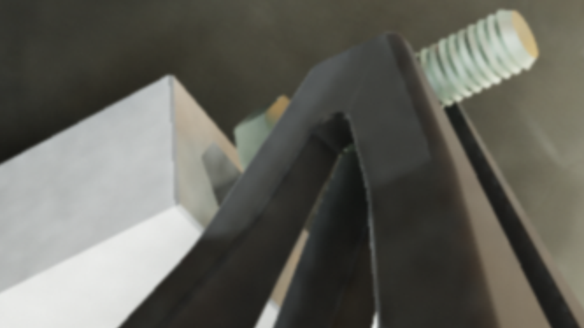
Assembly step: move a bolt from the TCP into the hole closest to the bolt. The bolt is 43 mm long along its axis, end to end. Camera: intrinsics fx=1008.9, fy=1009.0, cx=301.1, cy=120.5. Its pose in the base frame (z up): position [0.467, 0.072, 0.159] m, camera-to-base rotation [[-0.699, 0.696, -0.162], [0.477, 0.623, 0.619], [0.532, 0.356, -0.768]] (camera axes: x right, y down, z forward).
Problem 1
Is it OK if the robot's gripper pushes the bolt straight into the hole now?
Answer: No. Swing the bolt's tail end 15 deg further from the camera, pivoting on its leading end. Shift the bolt 1.9 mm toward the bottom of the picture. Then guide it straight in.
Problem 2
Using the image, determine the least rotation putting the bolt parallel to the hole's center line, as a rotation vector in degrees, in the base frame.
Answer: [-5, -11, -8]
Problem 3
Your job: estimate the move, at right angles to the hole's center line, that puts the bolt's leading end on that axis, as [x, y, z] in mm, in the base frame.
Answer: [0.6, 1.4, 1.1]
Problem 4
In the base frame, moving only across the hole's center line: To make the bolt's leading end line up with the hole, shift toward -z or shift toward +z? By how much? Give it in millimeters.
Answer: 1.1 mm +z
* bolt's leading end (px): x=264, y=161
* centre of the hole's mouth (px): x=232, y=191
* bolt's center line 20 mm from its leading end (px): x=376, y=106
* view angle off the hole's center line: 71 deg
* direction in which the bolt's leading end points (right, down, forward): [-0.79, 0.40, 0.47]
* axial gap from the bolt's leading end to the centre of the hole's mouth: 6.6 mm
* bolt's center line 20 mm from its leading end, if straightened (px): x=385, y=101
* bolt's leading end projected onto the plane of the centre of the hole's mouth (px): x=226, y=180
